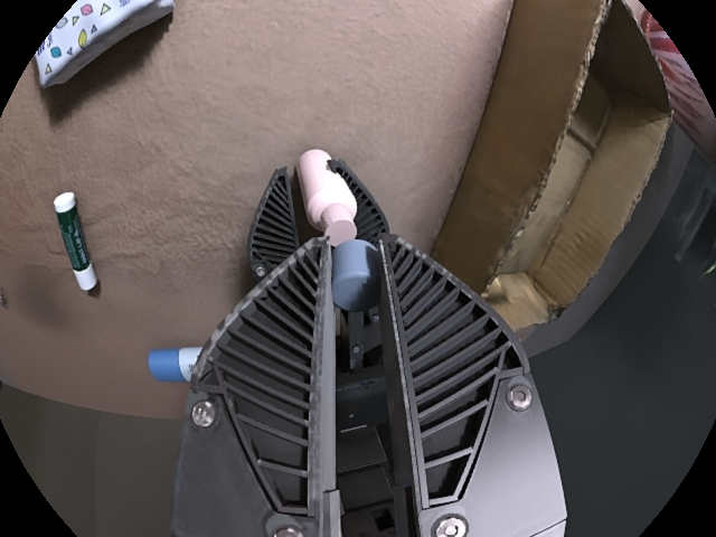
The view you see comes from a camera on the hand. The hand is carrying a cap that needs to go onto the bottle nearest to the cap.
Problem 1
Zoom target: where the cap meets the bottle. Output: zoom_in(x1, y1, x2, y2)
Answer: zoom_in(260, 150, 420, 310)
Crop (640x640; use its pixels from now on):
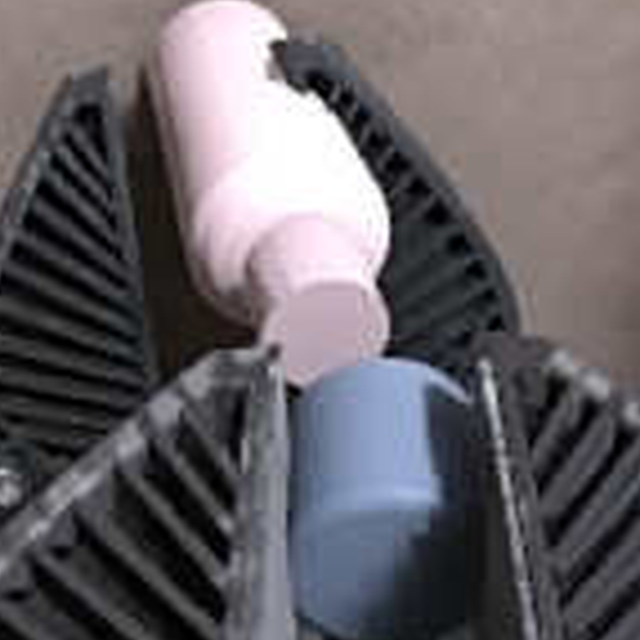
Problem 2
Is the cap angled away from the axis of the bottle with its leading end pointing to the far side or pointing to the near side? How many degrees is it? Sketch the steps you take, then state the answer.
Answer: If it were straight, the cap would be seen about 43° from end-on
It's seen about 39° from end-on
Its tail end leans 43 - 39 = 4° to the near side, so its leading end points to the far side
Final answer: far side, 4°
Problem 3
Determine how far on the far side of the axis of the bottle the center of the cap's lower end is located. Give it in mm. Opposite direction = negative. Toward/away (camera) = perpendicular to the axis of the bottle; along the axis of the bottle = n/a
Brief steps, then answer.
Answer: Leading end at (381, 434), bottle at (326, 335)
Gap along the axis ≈ 16.2 mm
Pushed straight on, it lands at (334, 317)
Its miss has a component of 14.5 px to the near side
Scale that way ≈ 9.19 px/mm
Offset = 14.5 / 9.19 = 1.6 mm
Final answer: -1.6
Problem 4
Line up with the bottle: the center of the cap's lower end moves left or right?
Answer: left
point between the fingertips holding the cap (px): (383, 476)
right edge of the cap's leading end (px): (479, 410)
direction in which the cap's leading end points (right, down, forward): [-0.04, -0.66, 0.75]
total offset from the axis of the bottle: 2.0 mm
